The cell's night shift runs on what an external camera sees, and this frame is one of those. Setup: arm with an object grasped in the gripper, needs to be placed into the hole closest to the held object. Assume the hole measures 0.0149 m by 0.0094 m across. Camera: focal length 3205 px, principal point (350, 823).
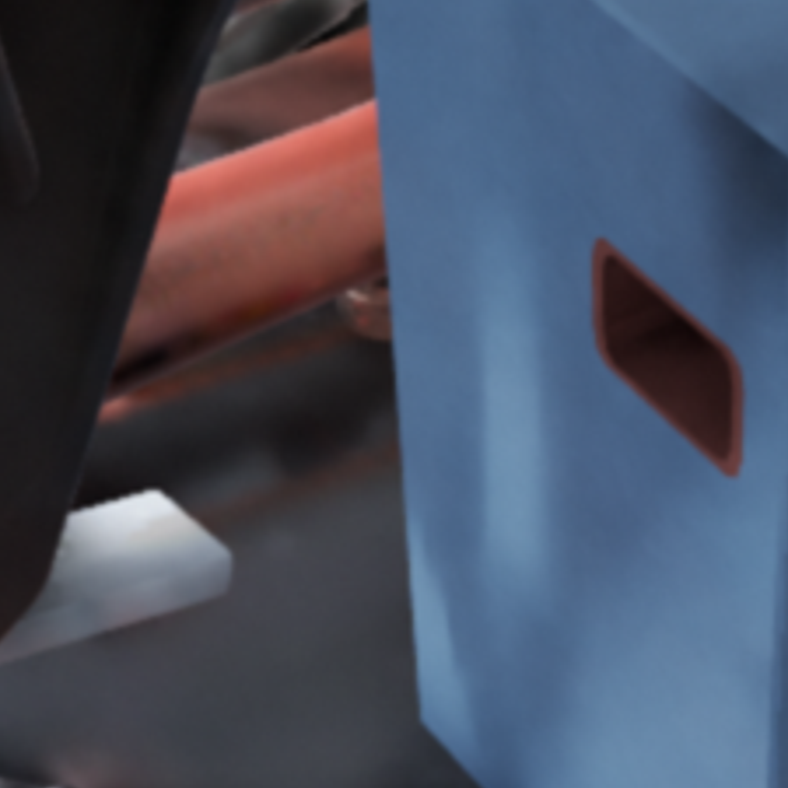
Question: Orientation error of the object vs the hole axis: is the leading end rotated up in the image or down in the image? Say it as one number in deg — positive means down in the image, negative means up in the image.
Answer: 6
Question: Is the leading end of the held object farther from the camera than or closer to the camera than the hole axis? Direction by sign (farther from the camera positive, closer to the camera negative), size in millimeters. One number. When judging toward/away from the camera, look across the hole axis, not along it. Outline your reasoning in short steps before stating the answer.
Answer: Leading end at (189, 541), hole at (665, 357)
Gap along the axis ≈ 33.1 mm
Pushed straight in, it lands at (605, 352)
Its miss has a component of 53.2 px farther from the camera
Scale that way ≈ 6.56 px/mm
Offset = 53.2 / 6.56 = 8.1 mm
Answer: 8.1
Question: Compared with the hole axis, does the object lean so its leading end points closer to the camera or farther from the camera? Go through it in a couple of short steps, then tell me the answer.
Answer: If it were straight, the object would be seen about 72° from end-on
It's seen about 56° from end-on
Its tail end leans 72 - 56 = 16° closer to the camera, so its leading end points farther from the camera
Answer: farther
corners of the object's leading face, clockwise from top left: (151, 485), (234, 554), (227, 599), (145, 529)
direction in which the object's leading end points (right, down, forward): [0.76, -0.29, 0.58]
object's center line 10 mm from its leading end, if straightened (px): (55, 602)
